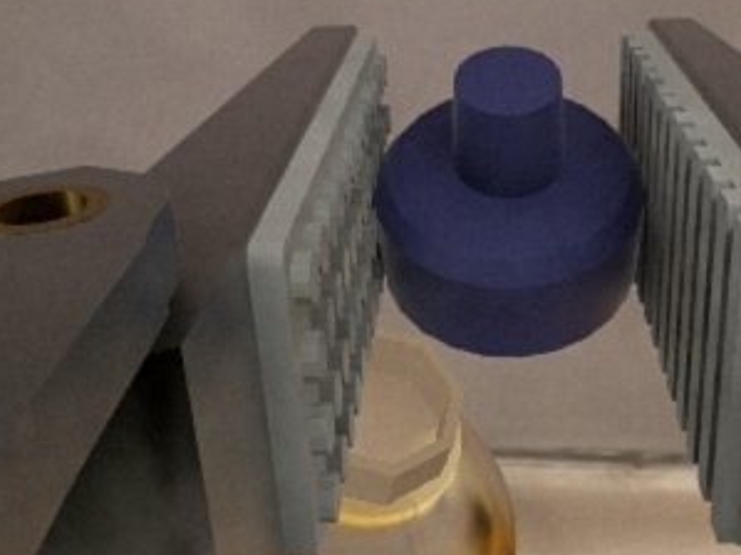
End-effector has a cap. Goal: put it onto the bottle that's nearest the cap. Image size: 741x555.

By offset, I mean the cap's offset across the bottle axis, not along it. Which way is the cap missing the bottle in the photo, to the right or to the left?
It's missing it to the right.

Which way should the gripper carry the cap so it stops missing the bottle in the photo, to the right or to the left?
It should carry it to the left.

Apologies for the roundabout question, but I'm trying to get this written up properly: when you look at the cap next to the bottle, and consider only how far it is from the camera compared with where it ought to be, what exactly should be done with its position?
Move it closer to the camera

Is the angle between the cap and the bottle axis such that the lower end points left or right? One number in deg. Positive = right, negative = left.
15

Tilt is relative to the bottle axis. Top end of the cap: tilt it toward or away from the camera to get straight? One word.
away

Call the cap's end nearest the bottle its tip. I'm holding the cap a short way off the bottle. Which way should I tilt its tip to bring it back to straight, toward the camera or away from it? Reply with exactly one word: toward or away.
toward

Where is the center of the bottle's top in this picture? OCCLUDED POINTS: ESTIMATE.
[380, 395]

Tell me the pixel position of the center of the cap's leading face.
[509, 254]

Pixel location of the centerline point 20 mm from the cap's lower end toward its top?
[508, 98]

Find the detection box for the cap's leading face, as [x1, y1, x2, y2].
[383, 166, 636, 357]

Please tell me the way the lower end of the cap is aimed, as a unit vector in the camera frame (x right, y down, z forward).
[0.01, 0.66, 0.75]

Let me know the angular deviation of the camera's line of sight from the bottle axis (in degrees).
34°

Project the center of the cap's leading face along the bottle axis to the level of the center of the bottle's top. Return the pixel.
[458, 381]
